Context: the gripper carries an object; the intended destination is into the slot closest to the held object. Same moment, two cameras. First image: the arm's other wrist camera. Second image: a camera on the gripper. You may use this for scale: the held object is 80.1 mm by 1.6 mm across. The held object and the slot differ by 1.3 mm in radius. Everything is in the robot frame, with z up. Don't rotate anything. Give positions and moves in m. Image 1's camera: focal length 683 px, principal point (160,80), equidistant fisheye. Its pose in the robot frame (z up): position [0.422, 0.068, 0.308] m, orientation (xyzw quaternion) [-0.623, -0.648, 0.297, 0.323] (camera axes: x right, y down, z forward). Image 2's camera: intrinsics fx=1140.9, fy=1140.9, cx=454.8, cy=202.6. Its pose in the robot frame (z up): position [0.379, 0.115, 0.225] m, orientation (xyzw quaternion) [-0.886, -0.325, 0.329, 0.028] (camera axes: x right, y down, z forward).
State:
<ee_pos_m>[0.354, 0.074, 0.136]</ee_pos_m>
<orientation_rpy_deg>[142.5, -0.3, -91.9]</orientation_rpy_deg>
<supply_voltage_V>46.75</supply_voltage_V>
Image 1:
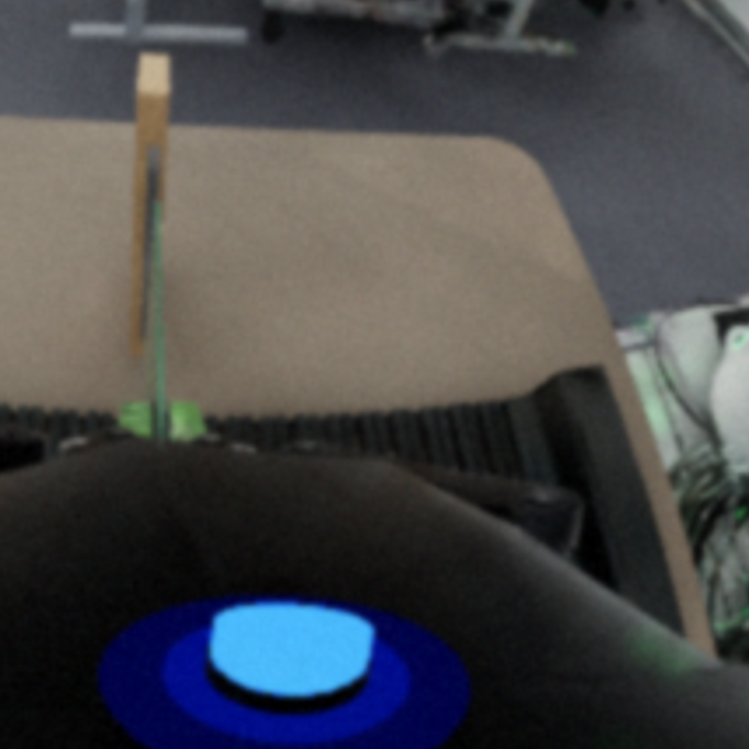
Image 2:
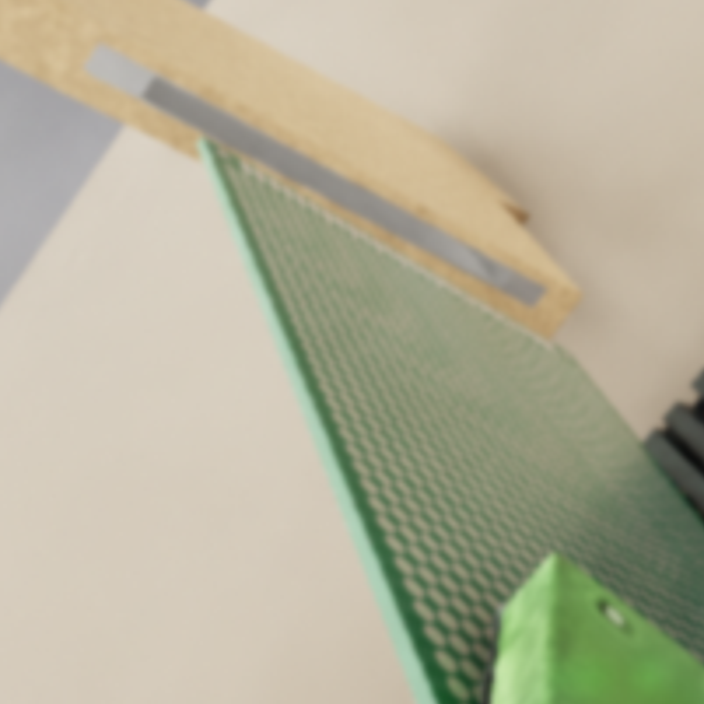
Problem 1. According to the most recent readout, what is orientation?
[142.5, -0.3, -91.9]
